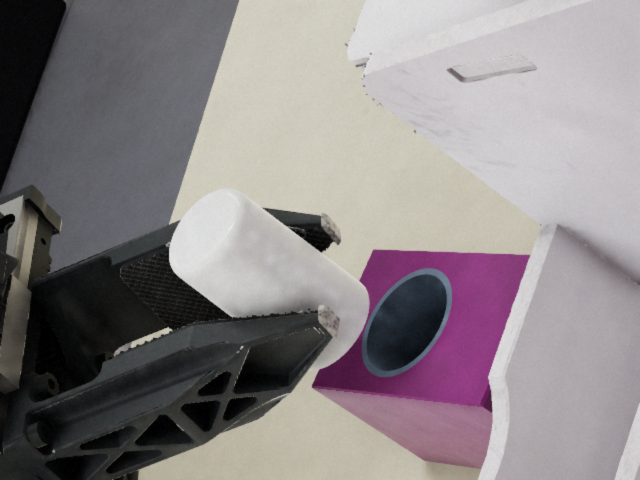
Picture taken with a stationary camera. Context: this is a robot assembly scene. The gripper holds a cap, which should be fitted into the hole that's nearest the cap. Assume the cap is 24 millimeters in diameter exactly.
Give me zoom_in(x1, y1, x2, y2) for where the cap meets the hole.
zoom_in(120, 100, 500, 480)
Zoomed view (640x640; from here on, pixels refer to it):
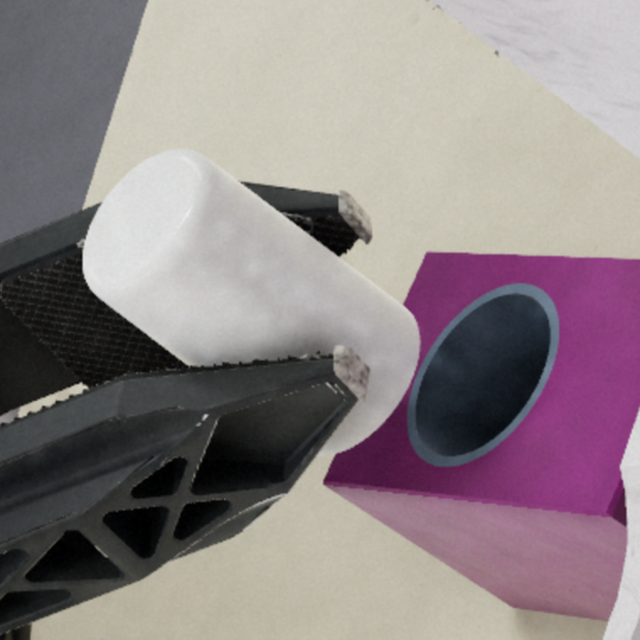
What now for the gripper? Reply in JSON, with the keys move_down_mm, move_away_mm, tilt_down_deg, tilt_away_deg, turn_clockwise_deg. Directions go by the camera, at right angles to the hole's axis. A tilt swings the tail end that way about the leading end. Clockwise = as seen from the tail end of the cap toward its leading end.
{"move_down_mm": -10.4, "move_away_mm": -0.7, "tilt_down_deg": 3, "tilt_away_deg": 2, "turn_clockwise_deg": 0}
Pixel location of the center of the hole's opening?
(482, 374)
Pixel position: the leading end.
(354, 379)
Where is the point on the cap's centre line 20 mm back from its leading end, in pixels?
(255, 305)
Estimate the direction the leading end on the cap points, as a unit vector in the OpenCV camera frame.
[0.66, 0.52, 0.55]
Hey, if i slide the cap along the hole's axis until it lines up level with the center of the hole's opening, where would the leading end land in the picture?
(437, 435)
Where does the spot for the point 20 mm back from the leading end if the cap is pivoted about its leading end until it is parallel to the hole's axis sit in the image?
(249, 309)
